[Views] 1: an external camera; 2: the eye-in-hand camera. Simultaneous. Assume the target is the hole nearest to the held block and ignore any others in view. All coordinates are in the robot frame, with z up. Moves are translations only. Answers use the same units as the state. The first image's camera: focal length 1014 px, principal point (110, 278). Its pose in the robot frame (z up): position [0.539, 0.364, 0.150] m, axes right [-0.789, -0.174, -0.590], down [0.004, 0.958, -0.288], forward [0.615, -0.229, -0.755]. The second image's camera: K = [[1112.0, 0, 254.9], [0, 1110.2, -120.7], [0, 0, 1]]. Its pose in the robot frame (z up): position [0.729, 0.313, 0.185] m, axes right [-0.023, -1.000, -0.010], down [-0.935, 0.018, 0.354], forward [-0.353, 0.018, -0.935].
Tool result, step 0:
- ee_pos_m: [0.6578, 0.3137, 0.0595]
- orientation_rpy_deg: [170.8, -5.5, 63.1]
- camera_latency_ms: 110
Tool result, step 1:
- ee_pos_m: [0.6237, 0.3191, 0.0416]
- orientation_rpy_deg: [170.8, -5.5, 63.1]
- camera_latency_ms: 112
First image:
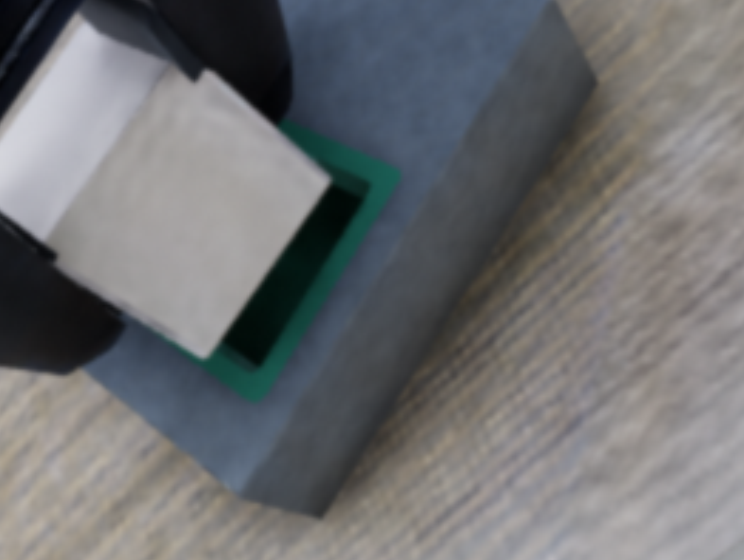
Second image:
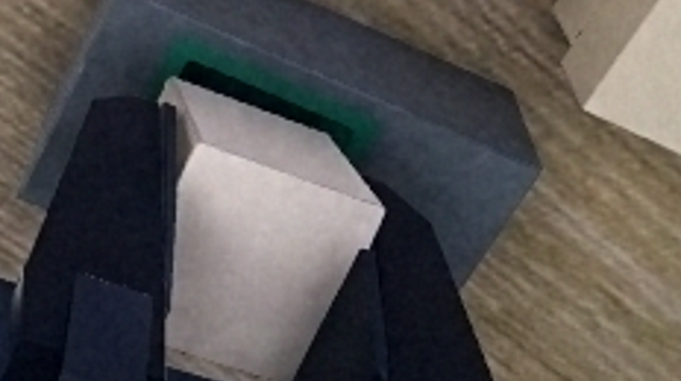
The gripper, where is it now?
[0.6237, 0.3191, 0.0416]
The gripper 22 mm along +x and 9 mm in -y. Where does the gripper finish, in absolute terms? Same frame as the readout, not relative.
[0.6457, 0.3101, 0.0416]
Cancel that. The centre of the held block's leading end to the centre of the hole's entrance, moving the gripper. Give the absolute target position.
[0.6237, 0.3164, 0.0356]
